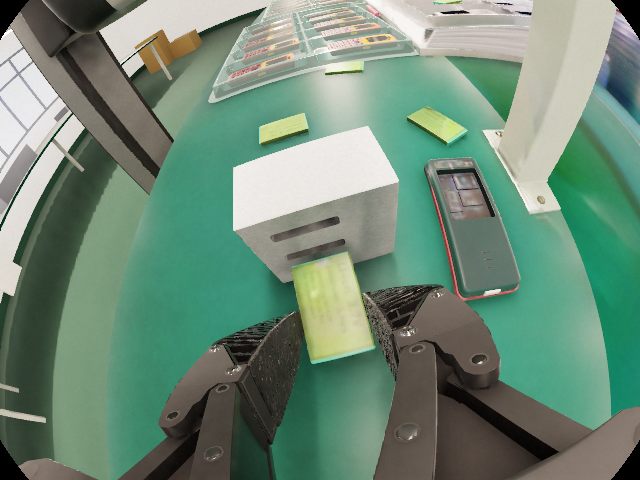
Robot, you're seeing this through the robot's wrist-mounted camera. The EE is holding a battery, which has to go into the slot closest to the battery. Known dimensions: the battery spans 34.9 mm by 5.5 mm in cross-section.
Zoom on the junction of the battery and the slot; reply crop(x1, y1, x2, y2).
crop(250, 200, 450, 400)
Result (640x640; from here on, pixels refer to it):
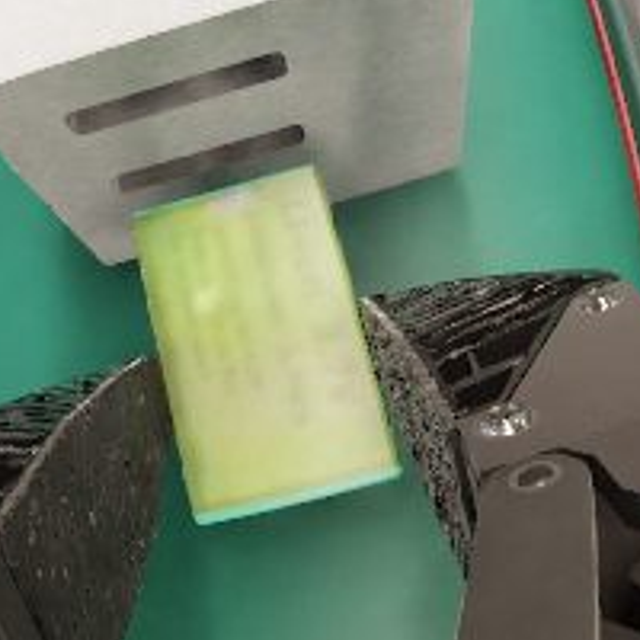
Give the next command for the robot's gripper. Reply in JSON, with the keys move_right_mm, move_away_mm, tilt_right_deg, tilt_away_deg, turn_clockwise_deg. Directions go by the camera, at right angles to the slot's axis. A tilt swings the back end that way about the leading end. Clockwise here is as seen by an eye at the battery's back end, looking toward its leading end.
{"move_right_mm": -1.7, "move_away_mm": 0.2, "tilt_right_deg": 0, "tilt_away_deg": -5, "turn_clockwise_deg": 0}
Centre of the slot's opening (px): (207, 160)
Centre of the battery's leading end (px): (224, 192)
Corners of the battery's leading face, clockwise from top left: (128, 213), (316, 159), (319, 170), (136, 222)
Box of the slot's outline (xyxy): [106, 122, 306, 195]
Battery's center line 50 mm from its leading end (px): (291, 467)
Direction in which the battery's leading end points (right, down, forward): [-0.22, -0.88, 0.43]
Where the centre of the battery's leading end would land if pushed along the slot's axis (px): (216, 157)
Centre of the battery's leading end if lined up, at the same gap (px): (215, 194)
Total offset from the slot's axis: 2 mm
